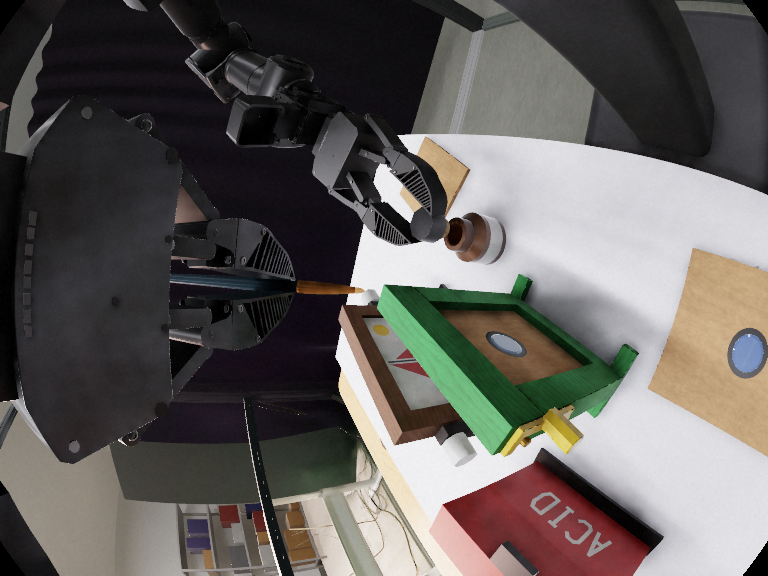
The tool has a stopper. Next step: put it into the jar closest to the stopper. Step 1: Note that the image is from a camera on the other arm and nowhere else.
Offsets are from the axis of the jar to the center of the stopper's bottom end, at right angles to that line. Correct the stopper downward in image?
Yes
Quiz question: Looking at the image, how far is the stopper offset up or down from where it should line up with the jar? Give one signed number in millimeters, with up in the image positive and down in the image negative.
+2.8 mm
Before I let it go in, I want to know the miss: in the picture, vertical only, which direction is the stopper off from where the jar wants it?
Up
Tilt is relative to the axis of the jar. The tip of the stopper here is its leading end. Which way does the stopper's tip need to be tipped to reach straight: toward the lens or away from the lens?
Toward the lens, by 7°.
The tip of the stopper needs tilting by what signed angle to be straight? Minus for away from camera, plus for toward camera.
+7°
